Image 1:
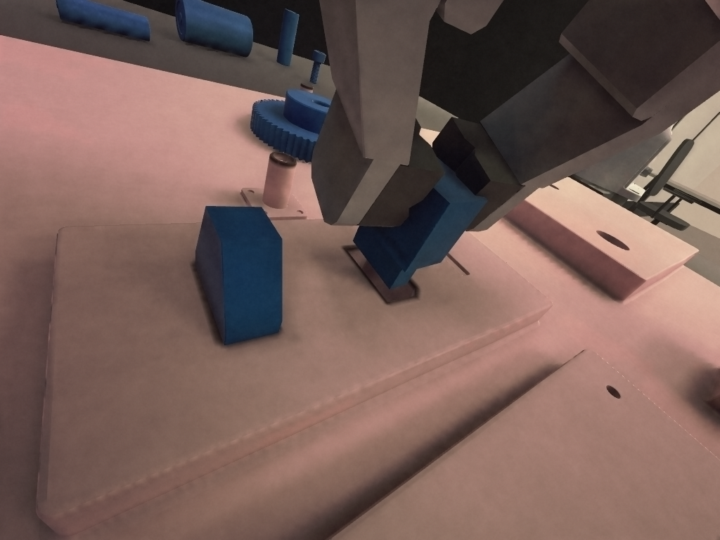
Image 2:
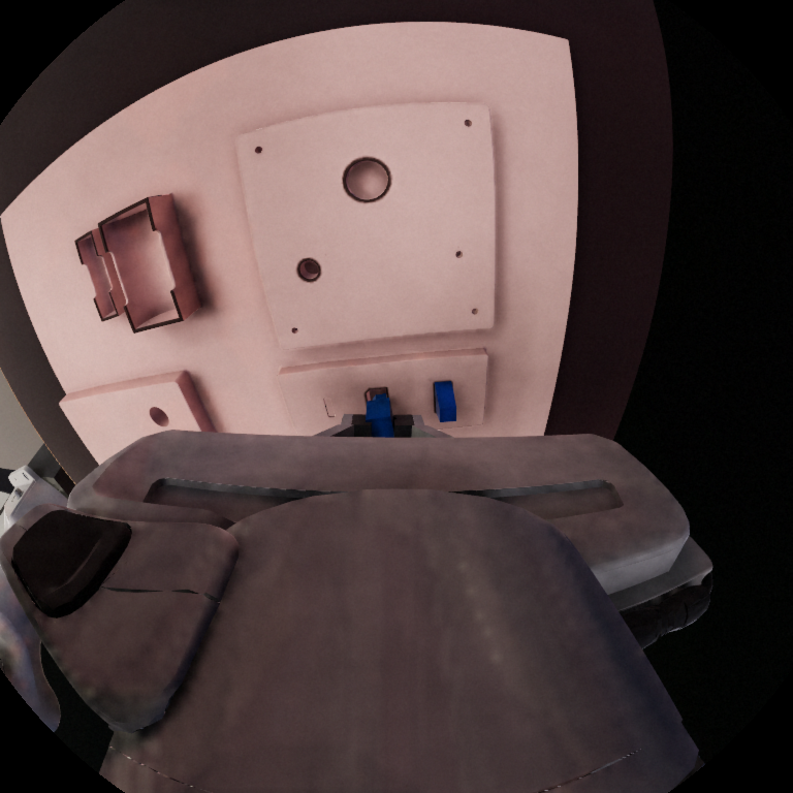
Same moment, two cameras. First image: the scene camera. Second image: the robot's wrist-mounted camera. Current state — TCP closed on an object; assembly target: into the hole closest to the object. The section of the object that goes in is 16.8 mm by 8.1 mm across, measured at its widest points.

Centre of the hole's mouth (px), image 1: (382, 270)
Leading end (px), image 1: (381, 261)
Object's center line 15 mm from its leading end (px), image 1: (409, 213)
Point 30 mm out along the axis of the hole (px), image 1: (436, 161)
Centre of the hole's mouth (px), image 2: (377, 403)
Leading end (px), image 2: (381, 406)
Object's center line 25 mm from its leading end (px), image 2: (382, 433)
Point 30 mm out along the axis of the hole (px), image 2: (377, 440)
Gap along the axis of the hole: 3.6 mm
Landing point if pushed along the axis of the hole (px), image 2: (381, 403)
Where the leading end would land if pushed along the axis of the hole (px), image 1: (376, 271)
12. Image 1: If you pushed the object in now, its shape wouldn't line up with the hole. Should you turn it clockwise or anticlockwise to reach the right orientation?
Turn it clockwise.
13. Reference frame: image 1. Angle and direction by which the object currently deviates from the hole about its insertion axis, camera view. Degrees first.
3° counterclockwise
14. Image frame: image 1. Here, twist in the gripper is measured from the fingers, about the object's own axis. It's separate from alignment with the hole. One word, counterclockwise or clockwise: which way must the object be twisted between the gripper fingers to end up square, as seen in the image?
clockwise
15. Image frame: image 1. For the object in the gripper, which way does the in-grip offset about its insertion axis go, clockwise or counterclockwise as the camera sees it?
counterclockwise
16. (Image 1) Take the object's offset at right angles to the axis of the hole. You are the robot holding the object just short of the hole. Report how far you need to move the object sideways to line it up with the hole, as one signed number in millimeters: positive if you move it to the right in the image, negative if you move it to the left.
+1.3 mm
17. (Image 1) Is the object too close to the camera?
Yes.
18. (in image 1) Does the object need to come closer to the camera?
No.
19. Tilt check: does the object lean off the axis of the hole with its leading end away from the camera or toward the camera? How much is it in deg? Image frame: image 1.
Away, 5 degrees
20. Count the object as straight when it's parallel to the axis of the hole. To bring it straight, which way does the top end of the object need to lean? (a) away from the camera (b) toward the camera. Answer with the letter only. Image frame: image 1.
a
